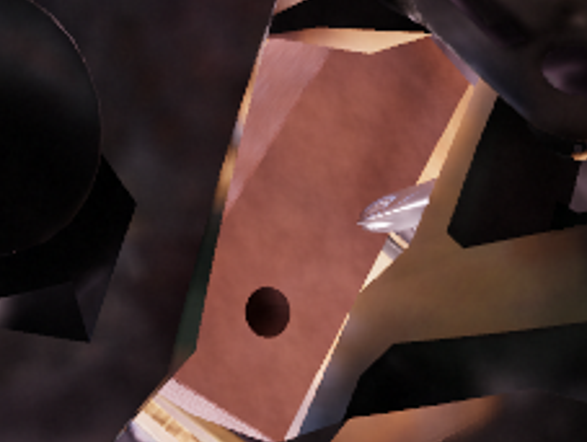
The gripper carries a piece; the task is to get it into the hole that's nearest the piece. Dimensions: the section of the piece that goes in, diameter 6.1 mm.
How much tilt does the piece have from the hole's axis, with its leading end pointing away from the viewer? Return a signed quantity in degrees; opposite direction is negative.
-13
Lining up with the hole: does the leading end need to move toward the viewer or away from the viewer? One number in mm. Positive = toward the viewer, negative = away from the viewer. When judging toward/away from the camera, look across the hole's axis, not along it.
16.3
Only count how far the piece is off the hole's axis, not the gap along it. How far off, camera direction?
16.3 mm too far from the camera.
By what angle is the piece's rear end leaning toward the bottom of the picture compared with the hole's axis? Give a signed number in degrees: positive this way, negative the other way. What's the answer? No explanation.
-10
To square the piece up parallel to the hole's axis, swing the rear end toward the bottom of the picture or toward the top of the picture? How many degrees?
down, 10 degrees
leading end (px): (362, 221)
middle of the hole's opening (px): (268, 312)
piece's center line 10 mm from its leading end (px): (408, 207)
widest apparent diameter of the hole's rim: 51 px
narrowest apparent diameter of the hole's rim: 45 px
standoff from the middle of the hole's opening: 2.7 mm
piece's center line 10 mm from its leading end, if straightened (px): (398, 218)
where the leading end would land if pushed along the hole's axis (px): (353, 222)
